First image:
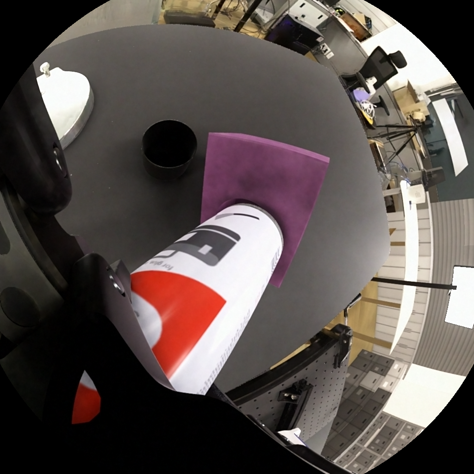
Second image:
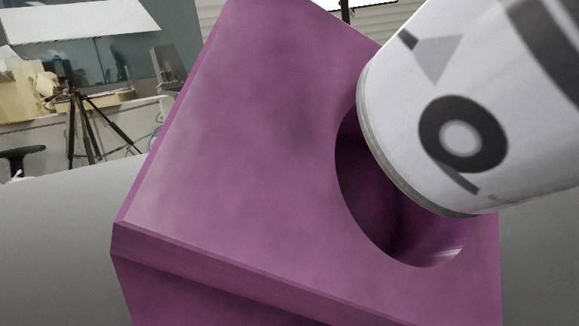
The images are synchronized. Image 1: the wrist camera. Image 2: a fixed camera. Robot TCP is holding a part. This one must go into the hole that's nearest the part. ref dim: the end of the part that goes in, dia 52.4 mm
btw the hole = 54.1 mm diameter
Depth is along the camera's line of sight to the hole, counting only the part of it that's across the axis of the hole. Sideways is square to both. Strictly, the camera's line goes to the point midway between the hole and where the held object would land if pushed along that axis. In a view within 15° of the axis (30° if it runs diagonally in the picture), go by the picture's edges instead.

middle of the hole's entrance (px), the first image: (242, 231)
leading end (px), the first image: (247, 238)
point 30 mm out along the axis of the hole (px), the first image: (222, 250)
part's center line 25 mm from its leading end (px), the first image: (231, 256)
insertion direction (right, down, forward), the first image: [0.47, -0.45, 0.76]
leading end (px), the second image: (432, 128)
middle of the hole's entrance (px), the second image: (410, 174)
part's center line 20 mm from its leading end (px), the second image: (496, 89)
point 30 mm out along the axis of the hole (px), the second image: (505, 135)
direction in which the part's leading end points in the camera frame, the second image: [-0.41, 0.38, 0.83]
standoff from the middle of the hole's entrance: 12.0 mm
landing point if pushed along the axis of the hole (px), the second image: (402, 144)
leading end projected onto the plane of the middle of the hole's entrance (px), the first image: (254, 231)
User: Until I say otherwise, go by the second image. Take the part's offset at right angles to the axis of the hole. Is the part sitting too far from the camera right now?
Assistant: Yes
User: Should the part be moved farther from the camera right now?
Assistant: No
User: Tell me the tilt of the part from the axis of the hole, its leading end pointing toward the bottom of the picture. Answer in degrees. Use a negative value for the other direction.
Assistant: 3.7
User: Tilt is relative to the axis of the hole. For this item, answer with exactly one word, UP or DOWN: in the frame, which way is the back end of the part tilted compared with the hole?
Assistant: UP
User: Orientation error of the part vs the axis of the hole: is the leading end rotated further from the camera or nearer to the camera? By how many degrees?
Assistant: 0.3° further
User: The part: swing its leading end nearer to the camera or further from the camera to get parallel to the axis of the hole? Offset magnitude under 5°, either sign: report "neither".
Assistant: neither
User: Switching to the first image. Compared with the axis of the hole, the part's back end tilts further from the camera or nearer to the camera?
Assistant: nearer
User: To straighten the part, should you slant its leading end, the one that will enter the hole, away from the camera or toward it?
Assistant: toward
